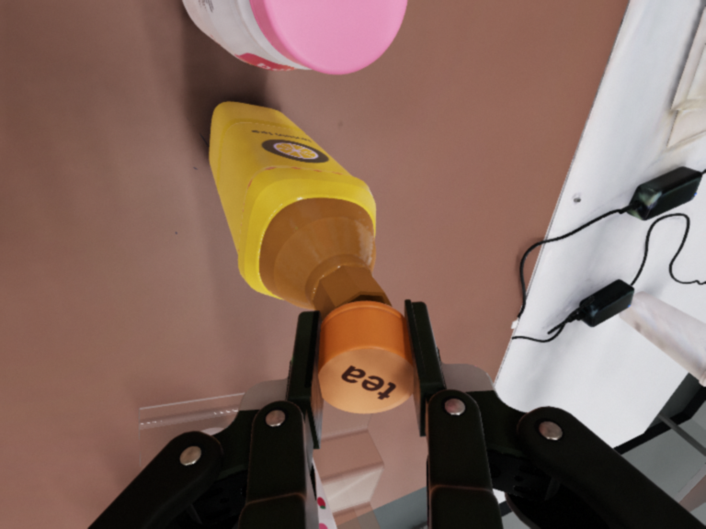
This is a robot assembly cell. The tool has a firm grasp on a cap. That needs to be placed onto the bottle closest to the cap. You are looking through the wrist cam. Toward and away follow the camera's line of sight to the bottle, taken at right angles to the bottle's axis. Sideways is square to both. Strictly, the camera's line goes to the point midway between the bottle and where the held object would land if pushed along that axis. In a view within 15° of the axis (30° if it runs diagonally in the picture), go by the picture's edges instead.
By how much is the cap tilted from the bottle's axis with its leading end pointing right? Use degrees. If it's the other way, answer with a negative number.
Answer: 20
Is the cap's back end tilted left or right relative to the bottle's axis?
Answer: Left
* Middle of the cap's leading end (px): (364, 333)
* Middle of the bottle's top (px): (361, 319)
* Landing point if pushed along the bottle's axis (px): (356, 322)
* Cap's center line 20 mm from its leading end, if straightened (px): (390, 377)
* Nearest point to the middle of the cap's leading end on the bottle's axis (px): (368, 331)
